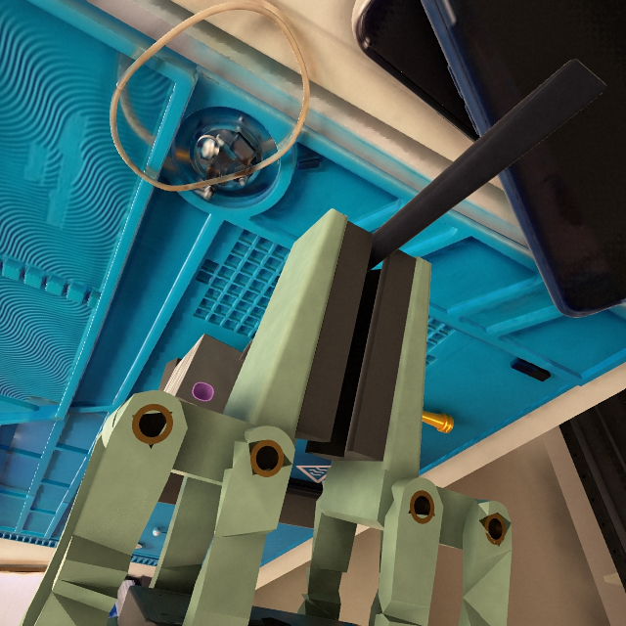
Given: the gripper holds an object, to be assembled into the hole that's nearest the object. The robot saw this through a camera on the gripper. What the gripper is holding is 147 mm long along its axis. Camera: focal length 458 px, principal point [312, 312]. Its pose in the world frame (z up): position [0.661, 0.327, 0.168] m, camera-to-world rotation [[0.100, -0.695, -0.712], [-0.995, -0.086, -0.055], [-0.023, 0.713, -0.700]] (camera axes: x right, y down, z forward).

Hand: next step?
Shift the object 4.9 mm to the left and 5.5 mm toward the bottom of the picture. Then guide it straight in.
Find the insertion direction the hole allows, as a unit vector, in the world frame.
[-0.88, 0.41, -0.26]
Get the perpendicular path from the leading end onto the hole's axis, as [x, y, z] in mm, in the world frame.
[0.2, 4.2, 6.0]
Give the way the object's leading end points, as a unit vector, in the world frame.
[-0.87, 0.41, -0.28]
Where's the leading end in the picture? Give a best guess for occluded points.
[239, 360]
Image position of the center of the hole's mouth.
[203, 391]
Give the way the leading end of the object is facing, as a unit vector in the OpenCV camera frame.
[-0.48, 0.37, 0.79]
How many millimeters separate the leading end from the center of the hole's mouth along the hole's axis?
31.3 mm
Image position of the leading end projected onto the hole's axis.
[227, 371]
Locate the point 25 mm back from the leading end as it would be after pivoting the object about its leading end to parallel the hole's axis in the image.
[265, 338]
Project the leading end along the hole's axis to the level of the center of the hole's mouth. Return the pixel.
[214, 381]
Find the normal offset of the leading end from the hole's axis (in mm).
7.3
